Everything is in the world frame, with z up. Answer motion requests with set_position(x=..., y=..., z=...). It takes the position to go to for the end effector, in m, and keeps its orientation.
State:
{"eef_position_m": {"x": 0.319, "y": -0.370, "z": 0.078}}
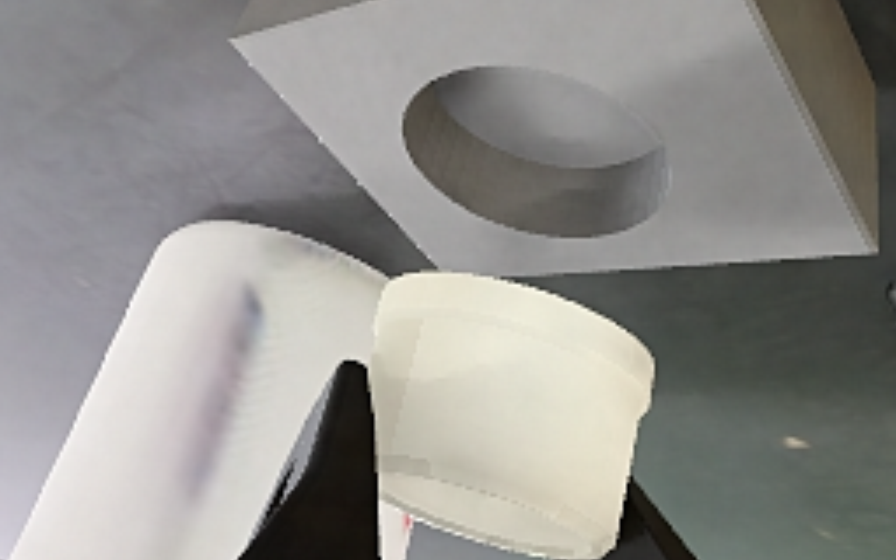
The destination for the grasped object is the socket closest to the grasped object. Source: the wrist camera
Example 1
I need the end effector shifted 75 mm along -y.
set_position(x=0.319, y=-0.445, z=0.078)
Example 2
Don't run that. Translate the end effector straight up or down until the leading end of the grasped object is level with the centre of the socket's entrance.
set_position(x=0.319, y=-0.370, z=0.049)
